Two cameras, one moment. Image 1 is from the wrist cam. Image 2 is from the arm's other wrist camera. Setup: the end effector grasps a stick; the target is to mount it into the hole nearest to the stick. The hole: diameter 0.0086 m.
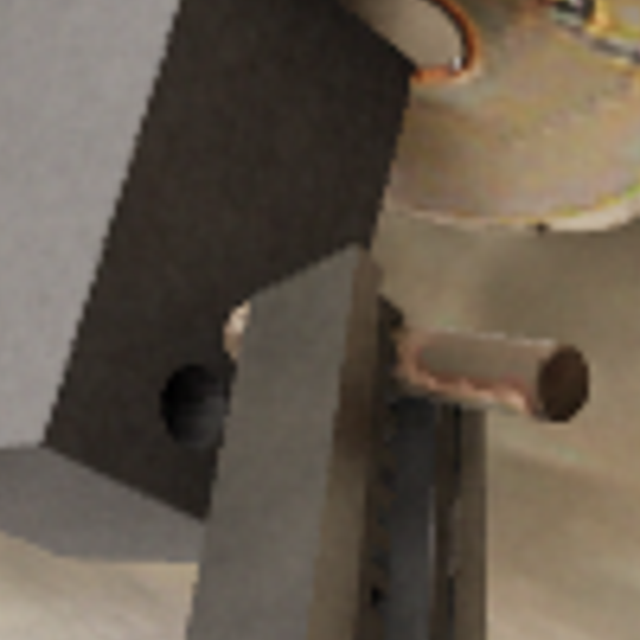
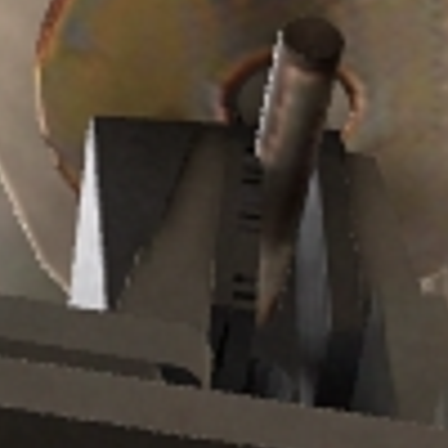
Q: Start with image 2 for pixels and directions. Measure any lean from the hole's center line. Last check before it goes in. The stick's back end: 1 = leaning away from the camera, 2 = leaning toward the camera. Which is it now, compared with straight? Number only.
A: 2

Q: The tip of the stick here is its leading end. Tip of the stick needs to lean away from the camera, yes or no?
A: No

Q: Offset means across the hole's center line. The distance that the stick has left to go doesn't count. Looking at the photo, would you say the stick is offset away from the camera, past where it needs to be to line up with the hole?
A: Yes

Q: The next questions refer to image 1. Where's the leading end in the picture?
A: (249,334)

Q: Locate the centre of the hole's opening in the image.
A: (194,406)

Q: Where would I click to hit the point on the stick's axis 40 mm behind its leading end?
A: (535,379)

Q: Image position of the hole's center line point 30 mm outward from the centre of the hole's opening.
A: (415,390)

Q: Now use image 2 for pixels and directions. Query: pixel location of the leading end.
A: (252,303)

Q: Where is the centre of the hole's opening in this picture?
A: (255,384)

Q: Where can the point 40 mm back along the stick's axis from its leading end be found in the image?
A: (307,60)

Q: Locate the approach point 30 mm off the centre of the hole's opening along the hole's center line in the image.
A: (299,178)

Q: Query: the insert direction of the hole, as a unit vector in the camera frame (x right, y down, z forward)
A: [-0.18, 0.75, 0.63]

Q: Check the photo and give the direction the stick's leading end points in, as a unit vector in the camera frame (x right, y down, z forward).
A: [-0.17, 0.61, 0.78]

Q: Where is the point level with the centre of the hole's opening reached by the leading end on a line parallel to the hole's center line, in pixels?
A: (245,340)

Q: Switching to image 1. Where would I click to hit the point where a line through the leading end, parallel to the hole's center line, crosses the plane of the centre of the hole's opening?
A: (210,339)

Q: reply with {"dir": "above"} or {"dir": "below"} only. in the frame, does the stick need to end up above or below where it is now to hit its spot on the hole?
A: {"dir": "below"}

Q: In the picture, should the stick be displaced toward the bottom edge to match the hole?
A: Yes
